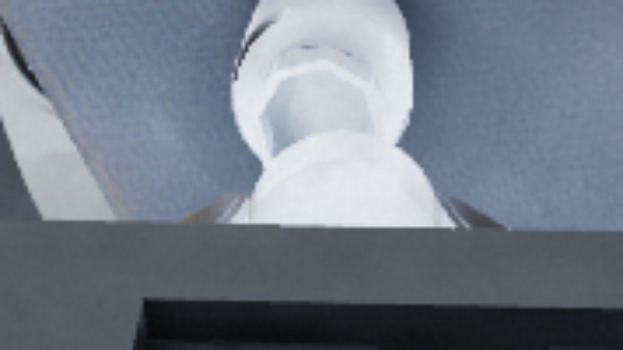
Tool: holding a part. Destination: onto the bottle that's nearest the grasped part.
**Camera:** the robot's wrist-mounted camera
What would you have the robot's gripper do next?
Swing the part's back end 2° further from the camera, pivoting on its leading end. Move the part 5 mm to the left and 4 mm nearer to the camera. Then guide it straight on.
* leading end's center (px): (343, 224)
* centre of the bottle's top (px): (317, 125)
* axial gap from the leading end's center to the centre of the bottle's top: 24 mm
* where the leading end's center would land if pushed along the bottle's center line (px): (346, 150)
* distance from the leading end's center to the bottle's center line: 6 mm
